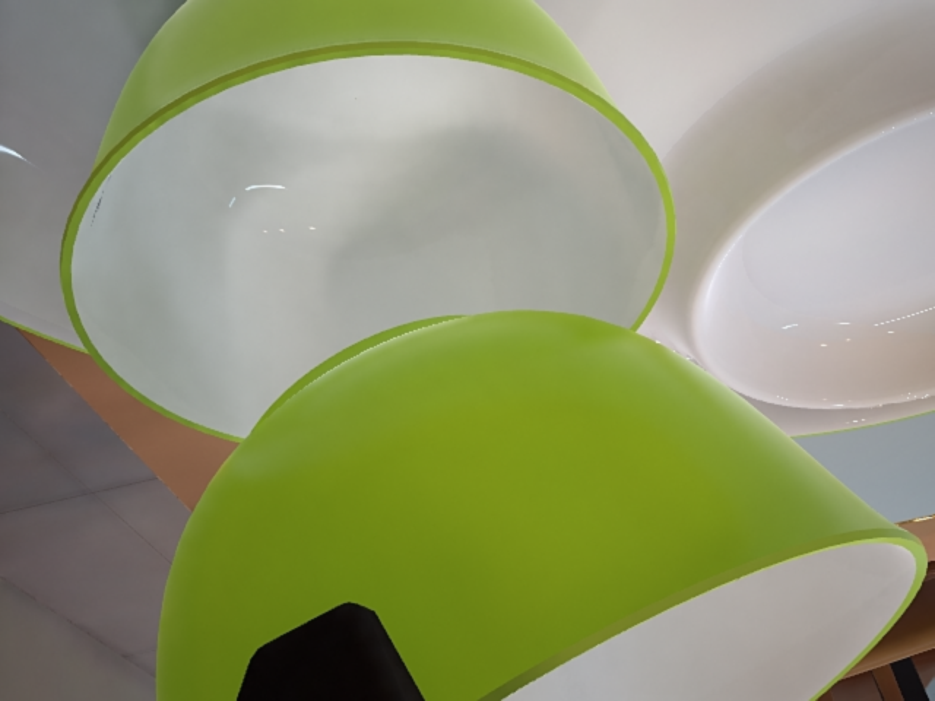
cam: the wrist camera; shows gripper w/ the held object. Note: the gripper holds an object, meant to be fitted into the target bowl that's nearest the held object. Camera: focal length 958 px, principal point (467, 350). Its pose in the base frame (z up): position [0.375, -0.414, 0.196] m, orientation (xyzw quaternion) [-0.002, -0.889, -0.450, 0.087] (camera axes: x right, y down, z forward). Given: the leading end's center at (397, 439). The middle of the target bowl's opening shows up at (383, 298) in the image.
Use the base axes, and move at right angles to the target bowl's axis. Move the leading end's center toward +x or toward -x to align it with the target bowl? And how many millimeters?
0.2 mm -x
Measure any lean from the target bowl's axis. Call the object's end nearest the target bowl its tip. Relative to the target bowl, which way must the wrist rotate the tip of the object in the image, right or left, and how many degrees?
Right, 17 degrees
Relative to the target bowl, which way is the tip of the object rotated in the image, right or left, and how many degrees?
Left, 17 degrees
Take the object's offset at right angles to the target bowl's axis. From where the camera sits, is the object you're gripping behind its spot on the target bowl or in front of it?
Behind
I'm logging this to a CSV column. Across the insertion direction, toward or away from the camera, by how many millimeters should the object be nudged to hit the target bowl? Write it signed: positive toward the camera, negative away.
6.9
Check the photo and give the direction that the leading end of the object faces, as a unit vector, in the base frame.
[0.29, 0.08, -0.95]
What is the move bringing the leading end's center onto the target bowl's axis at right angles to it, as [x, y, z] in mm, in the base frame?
[-0.2, -6.9, 0.0]
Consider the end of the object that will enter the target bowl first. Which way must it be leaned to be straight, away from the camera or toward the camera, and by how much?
Toward the camera, 3°
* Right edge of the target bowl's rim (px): (663, 262)
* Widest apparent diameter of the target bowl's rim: 597 px
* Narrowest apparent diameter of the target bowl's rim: 389 px
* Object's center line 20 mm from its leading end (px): (445, 528)
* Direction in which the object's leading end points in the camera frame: [-0.44, -0.69, 0.57]
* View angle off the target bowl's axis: 51°
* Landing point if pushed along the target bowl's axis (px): (382, 321)
